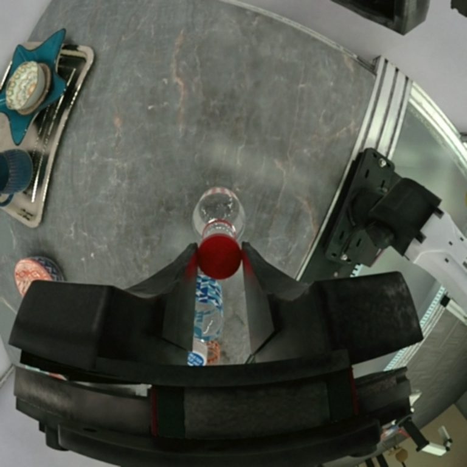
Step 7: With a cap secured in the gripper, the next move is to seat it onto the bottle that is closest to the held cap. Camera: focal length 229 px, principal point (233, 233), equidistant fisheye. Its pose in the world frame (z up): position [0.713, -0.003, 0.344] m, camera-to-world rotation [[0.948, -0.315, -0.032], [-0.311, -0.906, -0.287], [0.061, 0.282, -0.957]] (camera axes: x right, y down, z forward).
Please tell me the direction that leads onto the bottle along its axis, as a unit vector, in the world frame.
[0.00, 0.00, -1.00]
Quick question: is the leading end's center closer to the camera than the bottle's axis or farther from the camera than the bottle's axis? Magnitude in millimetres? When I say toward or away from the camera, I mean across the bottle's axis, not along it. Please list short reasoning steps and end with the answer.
Leading end at (219, 254), bottle at (218, 240)
Gap along the axis ≈ 33.9 mm
Pushed straight on, it lands at (219, 239)
Its miss has a component of 2.0 px closer to the camera
Scale that way ≈ 1.2 px/mm
Offset = 2.0 / 1.2 = 1.7 mm
=> Closer, 1.7 mm
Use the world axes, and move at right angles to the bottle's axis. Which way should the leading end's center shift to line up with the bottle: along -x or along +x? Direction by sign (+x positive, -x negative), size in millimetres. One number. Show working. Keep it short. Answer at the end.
Move right ≈ -0.2 mm, along [0.95, -0.33, 0.00]
Move farther from the camera ≈ 1.6 mm, along [-0.33, -0.95, 0.00]
x: -0.2 × 0.95 + 1.6 × -0.33 = -0.7 mm
=> -0.7
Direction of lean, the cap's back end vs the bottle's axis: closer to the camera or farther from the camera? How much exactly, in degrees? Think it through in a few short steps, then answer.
Leading end at (219, 254)
10 mm back along its center line: (219, 258)
If it were straight, that would be at (219, 260)
The difference has a component of 2.5 px closer to the camera
At about 1.51 px/mm, that's 2.5 / 1.51 = 1.7 mm
Its back end leans asin(1.7 / 10) = 10° that way, so its leading end points farther from the camera
=> Closer, 10 deg
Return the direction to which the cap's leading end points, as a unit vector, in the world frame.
[-0.05, -0.16, -0.99]
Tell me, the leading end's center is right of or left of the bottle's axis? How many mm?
Right, 0.2 mm
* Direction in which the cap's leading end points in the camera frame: [-0.06, -0.12, 0.99]
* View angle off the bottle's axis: 18 deg
